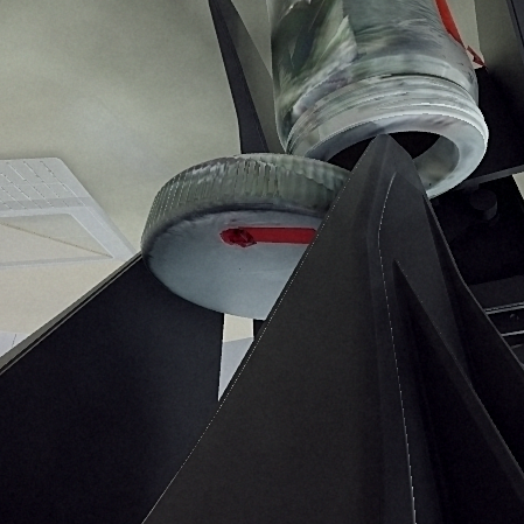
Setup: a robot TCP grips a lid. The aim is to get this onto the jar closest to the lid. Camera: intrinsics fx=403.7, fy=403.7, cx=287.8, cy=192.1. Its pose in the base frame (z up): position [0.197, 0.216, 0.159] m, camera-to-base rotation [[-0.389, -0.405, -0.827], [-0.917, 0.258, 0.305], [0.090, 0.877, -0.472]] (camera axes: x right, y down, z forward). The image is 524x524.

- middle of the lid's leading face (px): x=276, y=233
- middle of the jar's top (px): x=386, y=174
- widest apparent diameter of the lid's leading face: 250 px
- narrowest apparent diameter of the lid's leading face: 132 px
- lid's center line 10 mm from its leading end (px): x=272, y=275
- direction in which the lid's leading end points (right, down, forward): [0.06, -0.80, 0.60]
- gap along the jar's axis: 12.8 mm
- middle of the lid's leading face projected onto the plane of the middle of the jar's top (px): x=271, y=182
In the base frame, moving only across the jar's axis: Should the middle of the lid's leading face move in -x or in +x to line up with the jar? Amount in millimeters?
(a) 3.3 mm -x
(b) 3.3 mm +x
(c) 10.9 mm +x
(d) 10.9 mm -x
d
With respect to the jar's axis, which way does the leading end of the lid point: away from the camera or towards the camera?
away
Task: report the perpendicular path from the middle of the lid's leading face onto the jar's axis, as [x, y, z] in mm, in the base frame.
[-10.9, -24.6, 0.0]
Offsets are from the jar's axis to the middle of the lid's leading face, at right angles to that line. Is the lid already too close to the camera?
Yes
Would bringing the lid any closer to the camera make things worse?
Yes
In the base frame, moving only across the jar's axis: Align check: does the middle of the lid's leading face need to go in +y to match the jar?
no
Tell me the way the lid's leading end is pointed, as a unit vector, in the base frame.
[-0.19, -0.08, -0.98]
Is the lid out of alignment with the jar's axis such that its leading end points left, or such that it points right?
right
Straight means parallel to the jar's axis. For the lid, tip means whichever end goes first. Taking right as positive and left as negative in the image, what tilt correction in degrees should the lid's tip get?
-6.8°
